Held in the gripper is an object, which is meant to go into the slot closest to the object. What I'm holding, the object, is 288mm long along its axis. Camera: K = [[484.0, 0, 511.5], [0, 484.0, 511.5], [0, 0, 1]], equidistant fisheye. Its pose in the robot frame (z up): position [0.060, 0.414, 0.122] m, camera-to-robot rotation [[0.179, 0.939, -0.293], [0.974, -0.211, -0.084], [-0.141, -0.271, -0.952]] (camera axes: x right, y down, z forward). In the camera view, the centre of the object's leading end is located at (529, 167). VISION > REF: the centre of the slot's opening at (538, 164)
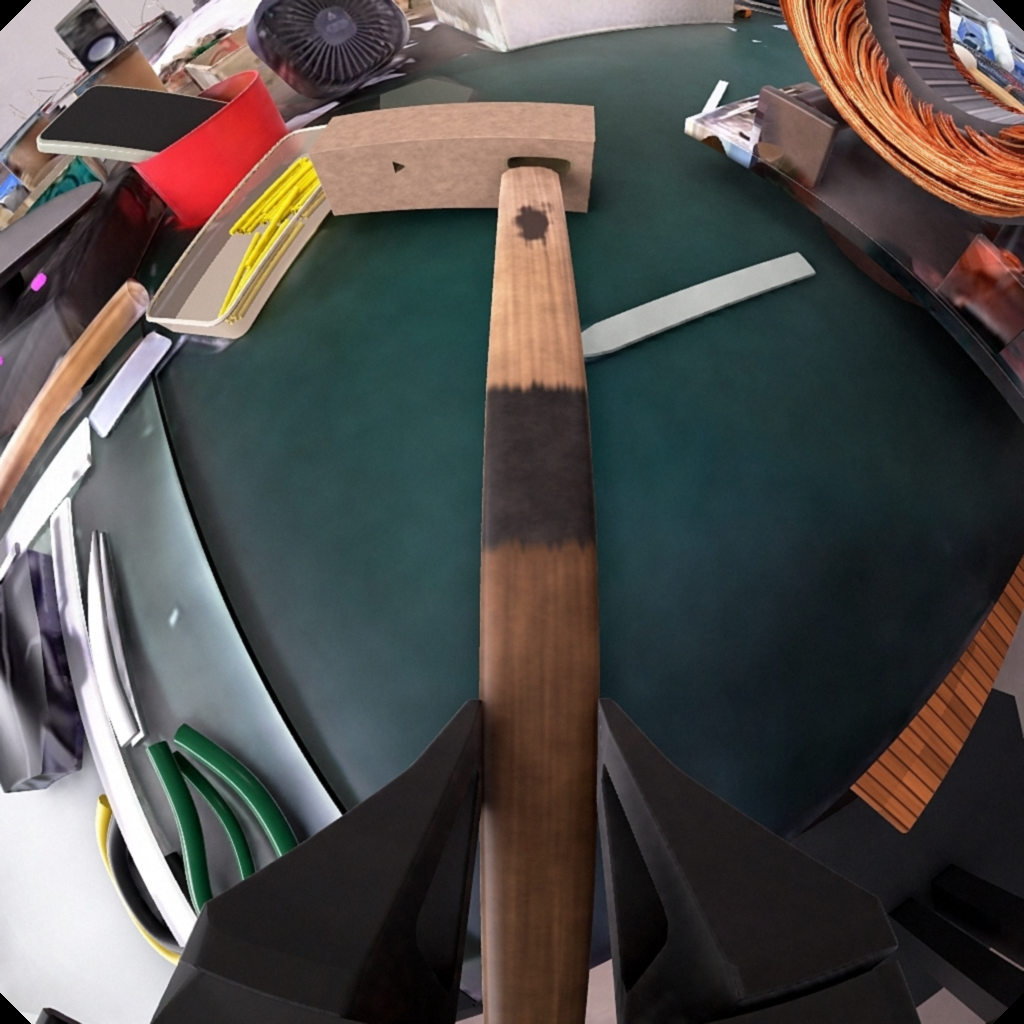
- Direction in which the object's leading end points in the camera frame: [0.00, -0.96, 0.28]
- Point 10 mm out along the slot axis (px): (537, 177)
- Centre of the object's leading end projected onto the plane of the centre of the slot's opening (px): (530, 163)
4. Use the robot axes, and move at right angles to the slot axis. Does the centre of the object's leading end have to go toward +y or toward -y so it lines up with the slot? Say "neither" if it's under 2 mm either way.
+y
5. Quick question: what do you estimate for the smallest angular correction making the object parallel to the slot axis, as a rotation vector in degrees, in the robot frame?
[0, 1, -5]
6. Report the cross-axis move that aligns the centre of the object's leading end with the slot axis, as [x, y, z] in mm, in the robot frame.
[0.9, 3.2, -0.4]
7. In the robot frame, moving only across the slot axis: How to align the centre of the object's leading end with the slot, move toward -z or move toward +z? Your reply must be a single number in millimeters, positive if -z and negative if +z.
+0.4
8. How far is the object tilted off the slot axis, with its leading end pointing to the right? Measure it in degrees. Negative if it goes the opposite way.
-5
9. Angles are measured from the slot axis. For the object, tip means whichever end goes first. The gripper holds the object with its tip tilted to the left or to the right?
The tip is tilted to the left.
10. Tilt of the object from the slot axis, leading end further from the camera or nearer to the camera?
Further
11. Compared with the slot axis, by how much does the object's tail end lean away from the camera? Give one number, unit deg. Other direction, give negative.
-2
